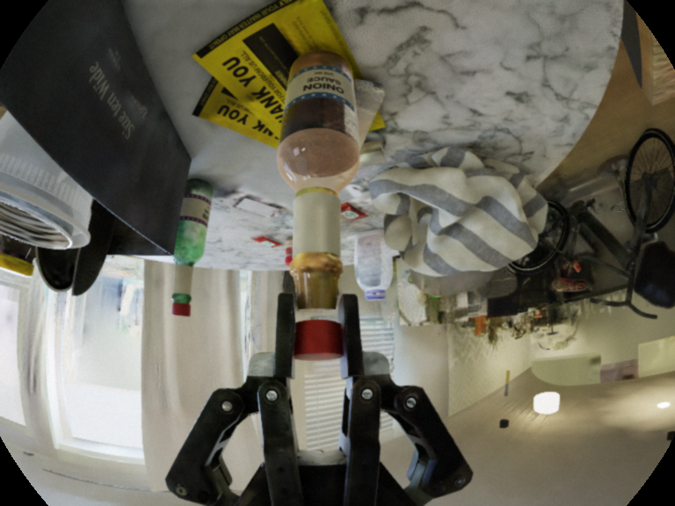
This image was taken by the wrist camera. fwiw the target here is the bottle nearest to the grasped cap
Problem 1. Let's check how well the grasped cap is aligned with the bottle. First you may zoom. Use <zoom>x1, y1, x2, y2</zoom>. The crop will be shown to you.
<zoom>250, 280, 350, 380</zoom>
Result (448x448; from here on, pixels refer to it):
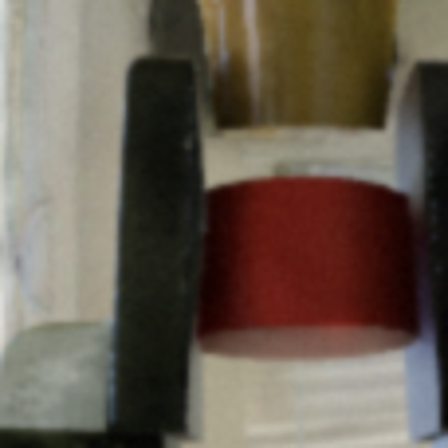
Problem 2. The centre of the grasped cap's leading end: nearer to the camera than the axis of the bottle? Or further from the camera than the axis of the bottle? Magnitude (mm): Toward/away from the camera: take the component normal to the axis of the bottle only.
Unclear from this view: somewhere between 11.0 mm nearer and 13.0 mm further. I'd look again from closer, or from another side.
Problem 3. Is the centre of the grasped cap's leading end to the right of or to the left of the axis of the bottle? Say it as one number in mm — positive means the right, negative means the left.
-0.3
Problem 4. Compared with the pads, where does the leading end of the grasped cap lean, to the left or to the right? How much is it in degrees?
Left, 1 degree
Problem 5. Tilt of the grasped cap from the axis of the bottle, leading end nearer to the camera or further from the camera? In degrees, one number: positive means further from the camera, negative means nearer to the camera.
15
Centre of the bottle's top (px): (300, 133)
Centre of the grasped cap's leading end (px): (299, 208)
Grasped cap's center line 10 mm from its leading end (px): (301, 301)
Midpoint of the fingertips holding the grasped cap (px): (301, 86)
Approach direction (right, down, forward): [-0.02, -0.96, 0.28]
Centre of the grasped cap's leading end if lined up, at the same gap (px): (301, 208)
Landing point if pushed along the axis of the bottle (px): (298, 132)
